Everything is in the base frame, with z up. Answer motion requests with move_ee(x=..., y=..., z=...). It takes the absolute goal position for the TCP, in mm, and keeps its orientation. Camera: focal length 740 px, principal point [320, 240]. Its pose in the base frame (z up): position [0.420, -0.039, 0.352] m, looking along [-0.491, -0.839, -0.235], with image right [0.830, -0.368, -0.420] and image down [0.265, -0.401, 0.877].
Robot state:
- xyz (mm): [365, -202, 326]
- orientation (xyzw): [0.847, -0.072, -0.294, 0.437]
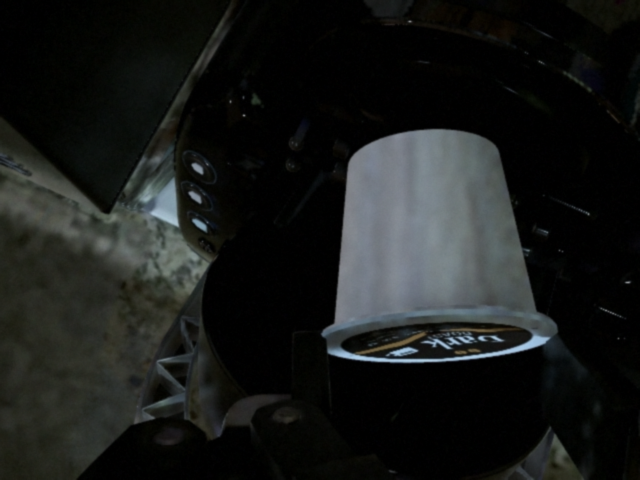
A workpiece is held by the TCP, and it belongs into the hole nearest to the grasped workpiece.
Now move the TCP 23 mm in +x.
move_ee(x=388, y=-202, z=326)

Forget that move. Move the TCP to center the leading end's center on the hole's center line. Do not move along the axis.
move_ee(x=365, y=-218, z=326)

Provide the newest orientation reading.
[0.847, -0.072, -0.294, 0.437]
